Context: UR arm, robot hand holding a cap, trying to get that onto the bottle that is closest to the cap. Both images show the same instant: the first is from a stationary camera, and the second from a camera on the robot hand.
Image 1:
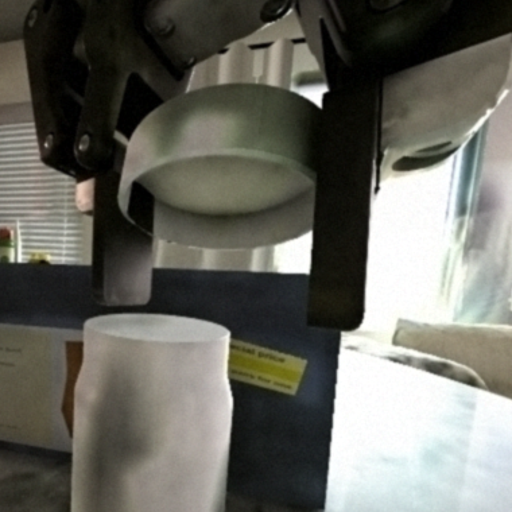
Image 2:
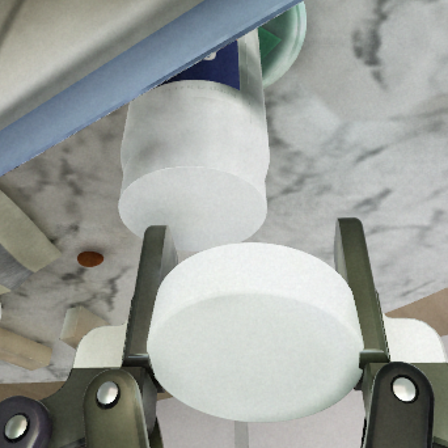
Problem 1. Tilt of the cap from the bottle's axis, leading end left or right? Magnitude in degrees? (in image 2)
4° right
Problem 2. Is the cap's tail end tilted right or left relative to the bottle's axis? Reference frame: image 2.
left
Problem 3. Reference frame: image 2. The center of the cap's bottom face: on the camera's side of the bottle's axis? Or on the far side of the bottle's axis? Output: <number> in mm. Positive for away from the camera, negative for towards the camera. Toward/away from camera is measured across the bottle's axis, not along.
-0.9
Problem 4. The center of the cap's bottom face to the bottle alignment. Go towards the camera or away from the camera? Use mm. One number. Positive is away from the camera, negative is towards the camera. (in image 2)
0.9
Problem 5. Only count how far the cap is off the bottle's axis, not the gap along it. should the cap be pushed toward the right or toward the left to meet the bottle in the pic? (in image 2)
toward the left
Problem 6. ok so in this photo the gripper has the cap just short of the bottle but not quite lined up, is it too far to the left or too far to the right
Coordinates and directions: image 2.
too far to the right
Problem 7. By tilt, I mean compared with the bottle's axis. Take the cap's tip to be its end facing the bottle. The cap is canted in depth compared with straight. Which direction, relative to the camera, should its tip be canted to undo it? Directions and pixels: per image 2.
Toward the camera
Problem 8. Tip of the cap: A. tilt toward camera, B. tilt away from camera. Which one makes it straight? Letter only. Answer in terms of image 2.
A
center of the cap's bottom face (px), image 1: (212, 217)
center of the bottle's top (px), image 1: (155, 323)
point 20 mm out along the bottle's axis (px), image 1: (159, 259)
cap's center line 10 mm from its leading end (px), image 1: (217, 181)
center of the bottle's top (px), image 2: (192, 213)
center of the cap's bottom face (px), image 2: (254, 314)
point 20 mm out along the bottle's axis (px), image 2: (190, 277)
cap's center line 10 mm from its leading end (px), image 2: (254, 351)
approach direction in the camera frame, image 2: [-0.01, -0.69, 0.72]
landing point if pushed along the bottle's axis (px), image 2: (249, 211)
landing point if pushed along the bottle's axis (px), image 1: (204, 333)
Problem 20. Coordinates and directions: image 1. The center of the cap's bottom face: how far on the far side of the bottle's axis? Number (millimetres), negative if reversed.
-8.9
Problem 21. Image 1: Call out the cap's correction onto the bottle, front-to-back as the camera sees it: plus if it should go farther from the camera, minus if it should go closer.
+8.9 mm
